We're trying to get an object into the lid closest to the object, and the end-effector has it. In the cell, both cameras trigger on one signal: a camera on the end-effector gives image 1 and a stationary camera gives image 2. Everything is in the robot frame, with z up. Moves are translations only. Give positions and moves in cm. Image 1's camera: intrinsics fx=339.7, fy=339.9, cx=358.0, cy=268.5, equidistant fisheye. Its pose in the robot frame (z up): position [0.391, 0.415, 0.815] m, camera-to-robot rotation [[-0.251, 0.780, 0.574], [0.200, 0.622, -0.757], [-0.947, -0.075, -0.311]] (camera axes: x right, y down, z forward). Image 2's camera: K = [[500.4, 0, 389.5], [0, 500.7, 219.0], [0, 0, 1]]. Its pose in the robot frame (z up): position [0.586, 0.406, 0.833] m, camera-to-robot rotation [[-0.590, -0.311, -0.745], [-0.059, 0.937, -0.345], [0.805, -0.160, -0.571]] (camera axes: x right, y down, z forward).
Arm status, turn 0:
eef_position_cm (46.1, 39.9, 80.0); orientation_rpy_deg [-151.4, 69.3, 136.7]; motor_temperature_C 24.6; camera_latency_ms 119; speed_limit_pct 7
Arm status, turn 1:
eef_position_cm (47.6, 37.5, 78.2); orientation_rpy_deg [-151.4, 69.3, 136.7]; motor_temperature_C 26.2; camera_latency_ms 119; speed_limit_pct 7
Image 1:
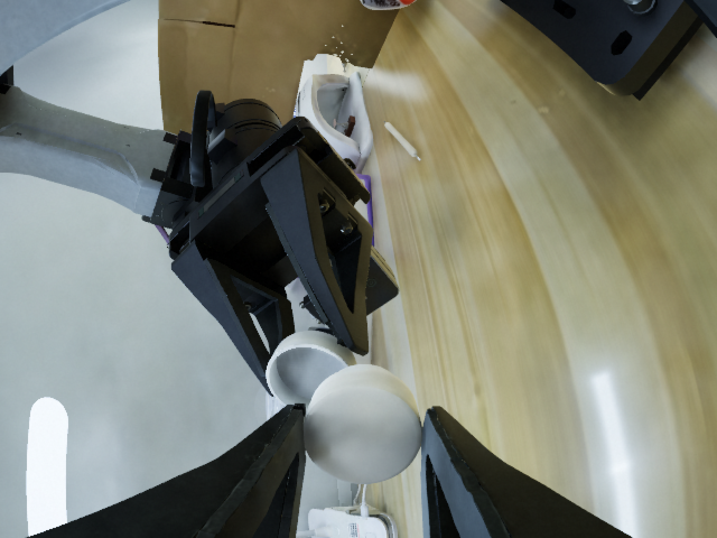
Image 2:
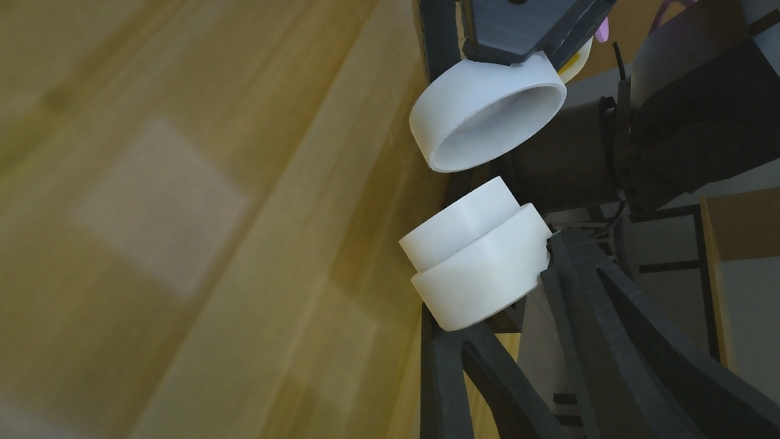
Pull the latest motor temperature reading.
26.2 C
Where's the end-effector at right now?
(47.6, 37.5, 78.2)
